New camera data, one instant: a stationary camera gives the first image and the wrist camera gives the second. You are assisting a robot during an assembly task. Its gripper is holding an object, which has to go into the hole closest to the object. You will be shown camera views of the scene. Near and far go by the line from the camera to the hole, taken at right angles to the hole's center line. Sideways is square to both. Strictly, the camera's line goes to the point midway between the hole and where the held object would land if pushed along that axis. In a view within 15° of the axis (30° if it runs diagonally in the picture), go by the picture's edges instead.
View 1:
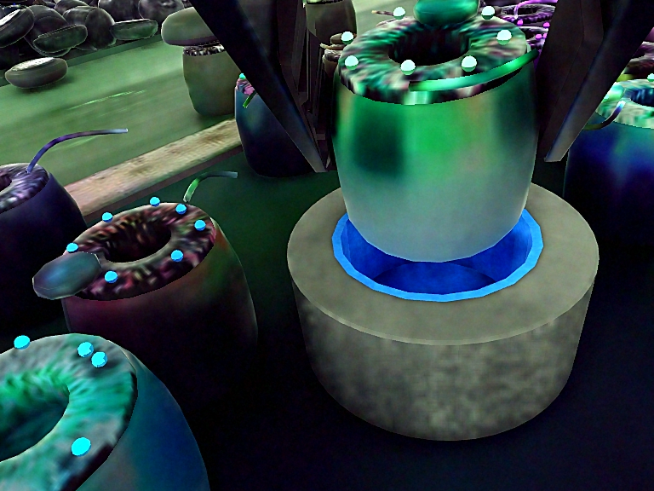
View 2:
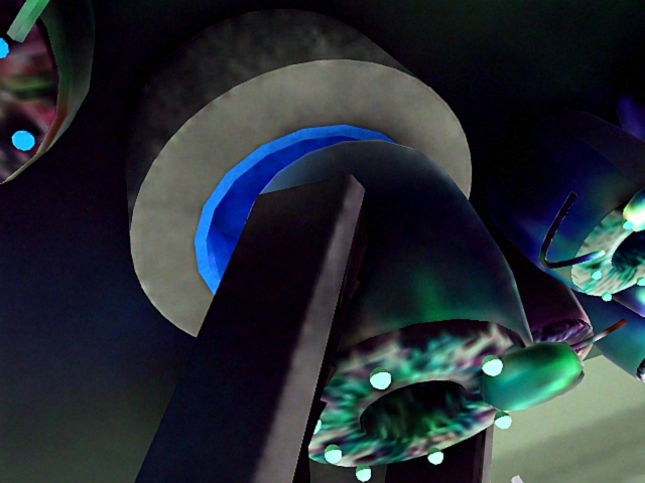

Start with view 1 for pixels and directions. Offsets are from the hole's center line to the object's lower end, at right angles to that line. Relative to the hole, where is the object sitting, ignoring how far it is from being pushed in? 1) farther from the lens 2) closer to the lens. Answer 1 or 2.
1

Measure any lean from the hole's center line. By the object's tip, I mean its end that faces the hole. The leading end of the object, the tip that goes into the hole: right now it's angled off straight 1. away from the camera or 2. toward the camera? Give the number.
1

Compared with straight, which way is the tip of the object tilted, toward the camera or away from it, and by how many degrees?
Away from the camera, 8°

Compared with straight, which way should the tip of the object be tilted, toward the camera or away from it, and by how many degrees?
Toward the camera, 8°
